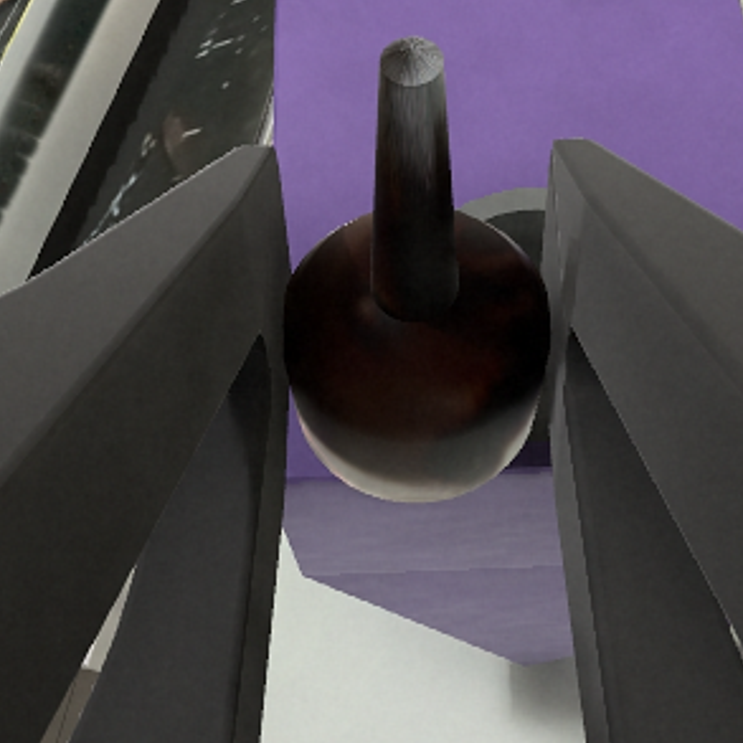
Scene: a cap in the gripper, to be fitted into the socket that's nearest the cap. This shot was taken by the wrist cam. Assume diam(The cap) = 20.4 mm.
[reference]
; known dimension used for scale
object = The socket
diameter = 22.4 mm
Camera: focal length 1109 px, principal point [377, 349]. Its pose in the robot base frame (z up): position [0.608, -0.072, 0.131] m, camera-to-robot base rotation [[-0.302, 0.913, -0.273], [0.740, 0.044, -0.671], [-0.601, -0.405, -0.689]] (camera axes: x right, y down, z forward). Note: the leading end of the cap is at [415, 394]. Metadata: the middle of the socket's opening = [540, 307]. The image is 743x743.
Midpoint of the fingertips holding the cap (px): [414, 215]
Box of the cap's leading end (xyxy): [297, 291, 535, 508]
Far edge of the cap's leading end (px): [425, 291]
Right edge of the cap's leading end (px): [535, 404]
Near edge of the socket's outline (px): [535, 415]
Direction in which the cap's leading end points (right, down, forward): [0.04, 0.45, 0.89]
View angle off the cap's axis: 24°
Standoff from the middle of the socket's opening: 6.3 mm
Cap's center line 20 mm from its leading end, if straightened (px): [409, 274]
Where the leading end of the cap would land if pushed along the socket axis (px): [417, 423]
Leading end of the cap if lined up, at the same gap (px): [545, 273]
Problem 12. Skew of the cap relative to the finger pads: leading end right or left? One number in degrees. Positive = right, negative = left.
0
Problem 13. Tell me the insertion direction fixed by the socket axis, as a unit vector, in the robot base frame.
[0.16, -0.54, -0.83]
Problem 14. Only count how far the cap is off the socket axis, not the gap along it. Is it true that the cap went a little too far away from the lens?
No
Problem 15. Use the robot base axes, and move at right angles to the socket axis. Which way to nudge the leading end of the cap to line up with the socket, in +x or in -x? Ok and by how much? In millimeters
14.7 mm -x
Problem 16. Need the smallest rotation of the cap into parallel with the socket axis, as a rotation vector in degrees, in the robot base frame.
[1, 0, 0]
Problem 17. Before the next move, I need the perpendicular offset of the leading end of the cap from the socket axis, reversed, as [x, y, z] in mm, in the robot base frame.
[-14.7, 5.1, -6.1]
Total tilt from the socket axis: 1°
